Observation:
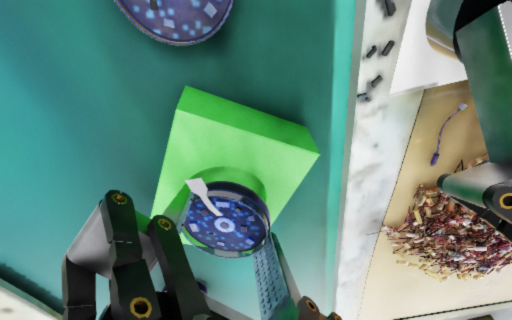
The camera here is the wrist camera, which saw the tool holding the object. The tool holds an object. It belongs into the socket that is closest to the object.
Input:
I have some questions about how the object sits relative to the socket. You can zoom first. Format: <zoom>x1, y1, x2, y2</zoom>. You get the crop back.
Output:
<zoom>120, 110, 310, 300</zoom>
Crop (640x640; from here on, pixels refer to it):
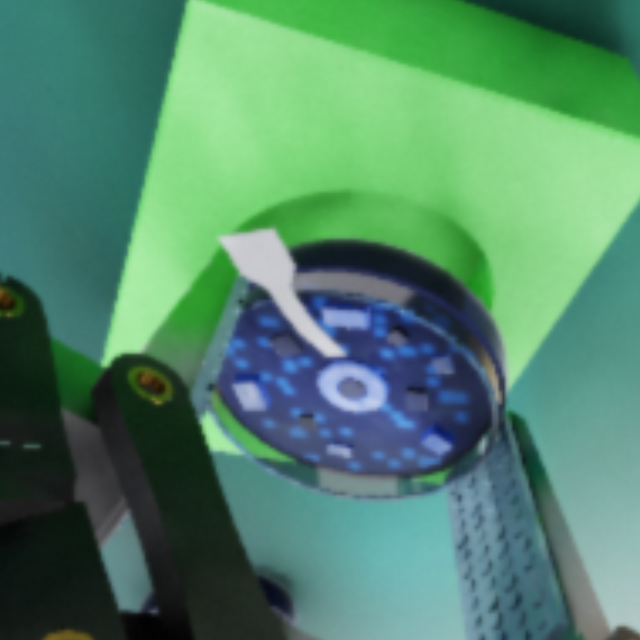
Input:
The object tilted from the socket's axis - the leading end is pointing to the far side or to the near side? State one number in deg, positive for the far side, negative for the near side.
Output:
3
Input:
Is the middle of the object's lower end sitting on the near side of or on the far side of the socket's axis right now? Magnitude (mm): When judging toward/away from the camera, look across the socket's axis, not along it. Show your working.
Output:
Leading end at (367, 337), socket at (351, 301)
Gap along the axis ≈ 7.9 mm
Pushed straight in, it lands at (367, 311)
Its miss has a component of 10.2 px to the far side
Scale that way ≈ 2.93 px/mm
Offset = 10.2 / 2.93 = 3.5 mm
=> far side, 3.5 mm
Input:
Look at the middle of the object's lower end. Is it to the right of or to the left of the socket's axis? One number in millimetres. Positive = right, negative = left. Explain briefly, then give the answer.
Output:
Leading end at (367, 337), socket at (351, 301)
Gap along the axis ≈ 7.9 mm
Pushed straight in, it lands at (367, 311)
Its miss has a component of 15.9 px right
Scale that way ≈ 4.26 px/mm
Offset = 15.9 / 4.26 = 3.7 mm
=> 3.7
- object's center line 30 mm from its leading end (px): (335, 445)
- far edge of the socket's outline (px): (351, 391)
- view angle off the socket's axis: 47°
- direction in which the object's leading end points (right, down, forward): [0.12, -0.54, 0.83]
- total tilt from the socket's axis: 13°
